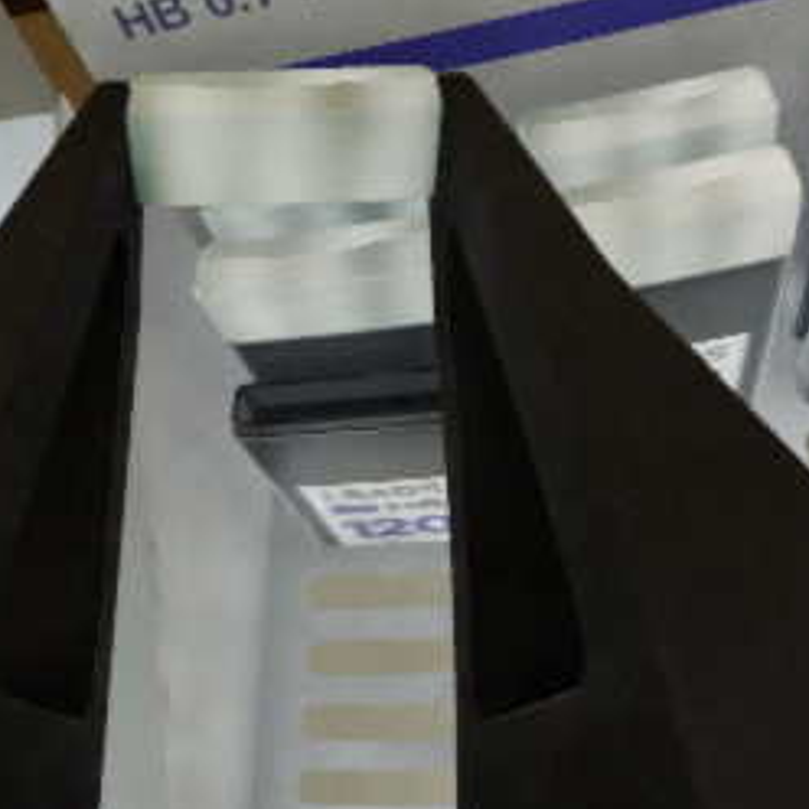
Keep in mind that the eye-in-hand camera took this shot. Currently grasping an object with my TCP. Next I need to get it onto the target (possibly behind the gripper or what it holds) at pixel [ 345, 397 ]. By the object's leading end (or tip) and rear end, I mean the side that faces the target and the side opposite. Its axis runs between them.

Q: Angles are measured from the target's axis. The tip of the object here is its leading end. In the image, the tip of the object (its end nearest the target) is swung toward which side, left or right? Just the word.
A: left

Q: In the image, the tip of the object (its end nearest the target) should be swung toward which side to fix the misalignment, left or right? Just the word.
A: right

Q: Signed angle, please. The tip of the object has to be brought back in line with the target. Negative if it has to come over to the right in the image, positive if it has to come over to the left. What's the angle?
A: -18°

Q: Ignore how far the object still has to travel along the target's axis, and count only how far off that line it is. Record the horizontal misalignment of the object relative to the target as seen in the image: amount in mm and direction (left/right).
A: 5 mm right

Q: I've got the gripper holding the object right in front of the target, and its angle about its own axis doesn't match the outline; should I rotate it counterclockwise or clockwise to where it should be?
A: Rotate it 6° clockwise.

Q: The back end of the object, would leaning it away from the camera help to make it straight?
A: No

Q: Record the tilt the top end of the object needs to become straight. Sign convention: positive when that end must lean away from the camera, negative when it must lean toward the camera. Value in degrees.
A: -5°

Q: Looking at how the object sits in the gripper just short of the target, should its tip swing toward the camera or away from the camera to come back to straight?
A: Its tip should swing 5° away from the camera.

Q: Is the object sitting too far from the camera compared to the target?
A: Yes
